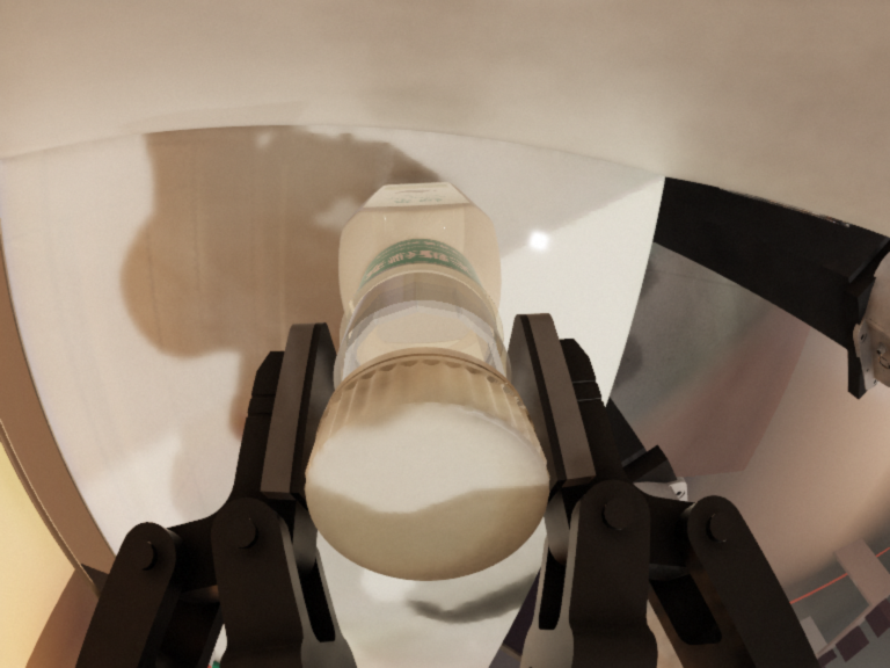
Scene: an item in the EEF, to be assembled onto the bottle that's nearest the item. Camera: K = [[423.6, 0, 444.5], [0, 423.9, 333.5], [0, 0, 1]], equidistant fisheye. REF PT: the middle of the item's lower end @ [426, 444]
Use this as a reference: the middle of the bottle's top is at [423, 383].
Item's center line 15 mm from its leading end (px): [427, 493]
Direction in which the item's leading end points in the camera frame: [-0.06, -0.33, 0.94]
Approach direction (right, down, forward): [-0.06, -0.41, 0.91]
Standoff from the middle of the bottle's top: 13.4 mm
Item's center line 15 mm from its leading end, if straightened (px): [428, 499]
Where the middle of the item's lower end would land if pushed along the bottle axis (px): [424, 406]
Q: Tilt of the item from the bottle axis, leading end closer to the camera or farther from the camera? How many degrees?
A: Farther, 5 degrees
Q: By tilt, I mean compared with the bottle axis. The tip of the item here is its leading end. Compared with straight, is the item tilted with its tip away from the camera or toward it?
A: It's tilted with its tip away from the camera.
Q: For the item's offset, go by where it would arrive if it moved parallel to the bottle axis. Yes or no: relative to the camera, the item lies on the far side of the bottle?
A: Yes
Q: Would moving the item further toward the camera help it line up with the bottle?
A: Yes
